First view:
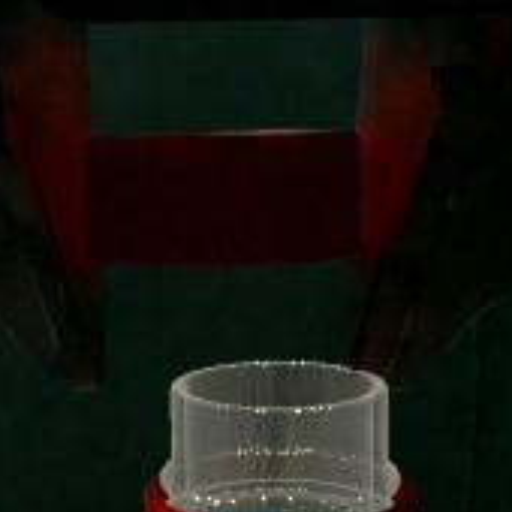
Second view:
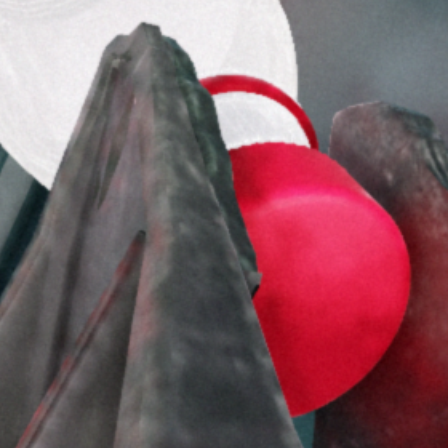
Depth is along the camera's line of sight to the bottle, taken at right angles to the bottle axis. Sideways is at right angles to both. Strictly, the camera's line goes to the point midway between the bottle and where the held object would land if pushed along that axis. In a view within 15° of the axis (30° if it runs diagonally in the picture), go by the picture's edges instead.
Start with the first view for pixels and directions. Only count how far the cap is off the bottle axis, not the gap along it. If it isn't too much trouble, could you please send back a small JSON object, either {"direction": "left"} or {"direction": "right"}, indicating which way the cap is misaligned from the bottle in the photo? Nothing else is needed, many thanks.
{"direction": "left"}
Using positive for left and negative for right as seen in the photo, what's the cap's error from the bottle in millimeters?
+6.1 mm
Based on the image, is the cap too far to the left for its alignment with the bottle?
Yes
